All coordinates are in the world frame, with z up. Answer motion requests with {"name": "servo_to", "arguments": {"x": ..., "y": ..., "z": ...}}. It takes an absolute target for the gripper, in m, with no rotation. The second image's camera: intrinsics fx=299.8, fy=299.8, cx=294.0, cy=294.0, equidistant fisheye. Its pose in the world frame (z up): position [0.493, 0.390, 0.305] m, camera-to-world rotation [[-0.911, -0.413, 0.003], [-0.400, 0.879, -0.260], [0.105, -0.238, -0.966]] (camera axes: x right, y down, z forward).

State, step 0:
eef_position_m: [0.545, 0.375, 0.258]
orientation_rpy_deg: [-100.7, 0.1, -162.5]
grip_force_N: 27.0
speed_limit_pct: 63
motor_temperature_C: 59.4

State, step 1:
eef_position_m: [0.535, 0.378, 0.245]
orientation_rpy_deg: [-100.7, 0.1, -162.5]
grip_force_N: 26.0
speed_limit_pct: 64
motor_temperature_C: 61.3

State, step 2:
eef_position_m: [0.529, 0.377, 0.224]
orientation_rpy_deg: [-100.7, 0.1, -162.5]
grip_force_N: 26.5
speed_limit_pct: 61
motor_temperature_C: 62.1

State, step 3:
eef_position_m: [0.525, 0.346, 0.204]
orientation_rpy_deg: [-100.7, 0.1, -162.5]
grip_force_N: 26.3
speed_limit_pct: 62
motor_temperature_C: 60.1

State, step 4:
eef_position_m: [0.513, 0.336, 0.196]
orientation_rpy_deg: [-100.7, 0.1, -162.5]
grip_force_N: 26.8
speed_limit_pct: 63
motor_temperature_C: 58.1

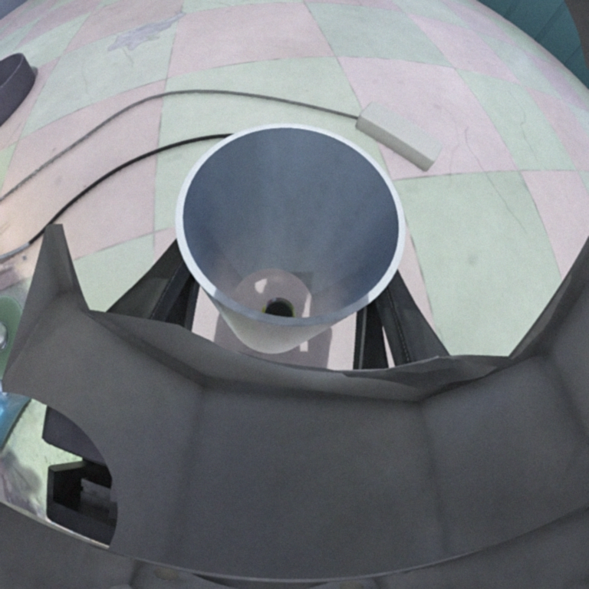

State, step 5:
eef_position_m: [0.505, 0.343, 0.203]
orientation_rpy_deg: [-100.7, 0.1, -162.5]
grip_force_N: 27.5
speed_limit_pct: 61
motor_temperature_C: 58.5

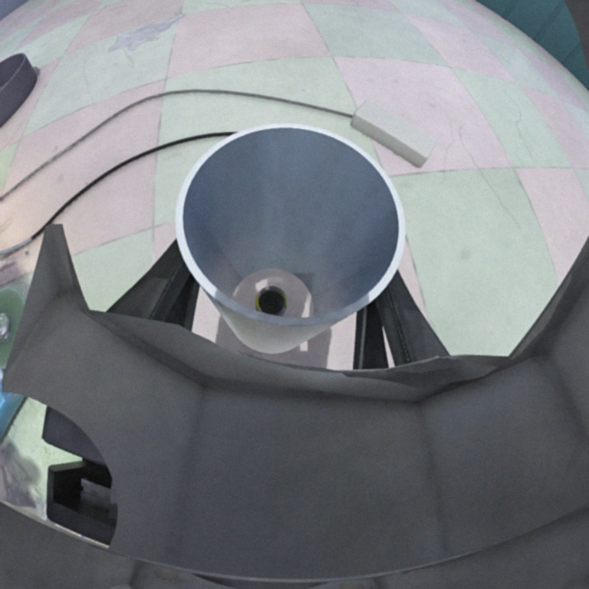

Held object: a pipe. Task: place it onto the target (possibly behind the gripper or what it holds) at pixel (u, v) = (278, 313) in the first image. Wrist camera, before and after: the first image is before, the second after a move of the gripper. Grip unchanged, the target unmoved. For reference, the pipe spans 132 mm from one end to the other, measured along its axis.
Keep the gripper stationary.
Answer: {"name": "servo_to", "arguments": {"x": 0.505, "y": 0.343, "z": 0.203}}
